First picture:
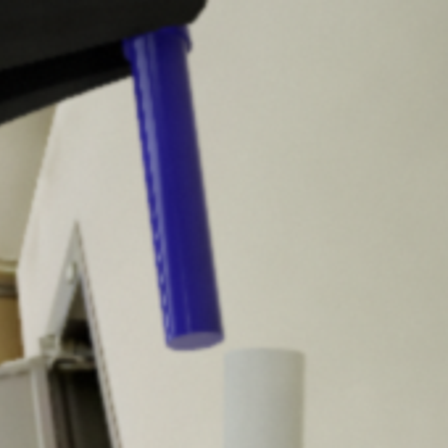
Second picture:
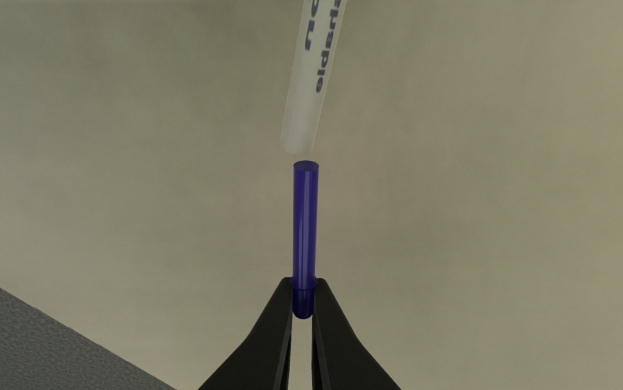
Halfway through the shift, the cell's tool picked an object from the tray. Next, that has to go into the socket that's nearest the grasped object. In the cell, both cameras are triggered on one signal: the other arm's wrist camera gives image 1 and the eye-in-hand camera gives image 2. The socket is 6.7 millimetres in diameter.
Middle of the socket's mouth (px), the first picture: [265, 354]
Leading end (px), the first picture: [195, 341]
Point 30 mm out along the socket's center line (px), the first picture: [269, 85]
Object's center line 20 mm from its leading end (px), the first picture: [173, 169]
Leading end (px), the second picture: [306, 165]
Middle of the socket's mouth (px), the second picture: [296, 146]
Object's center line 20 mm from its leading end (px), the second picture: [304, 234]
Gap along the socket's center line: 1.2 mm
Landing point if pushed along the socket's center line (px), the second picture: [307, 161]
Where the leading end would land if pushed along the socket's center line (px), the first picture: [195, 353]
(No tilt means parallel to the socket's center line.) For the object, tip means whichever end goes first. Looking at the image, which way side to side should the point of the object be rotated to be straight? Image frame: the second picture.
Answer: Right
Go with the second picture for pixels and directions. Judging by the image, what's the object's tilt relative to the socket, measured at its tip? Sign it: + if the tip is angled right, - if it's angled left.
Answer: -10°
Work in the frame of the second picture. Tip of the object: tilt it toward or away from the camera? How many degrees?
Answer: Toward, 5°
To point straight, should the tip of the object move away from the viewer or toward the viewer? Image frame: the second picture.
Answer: toward
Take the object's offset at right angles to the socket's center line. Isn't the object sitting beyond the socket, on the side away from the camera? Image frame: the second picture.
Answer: No
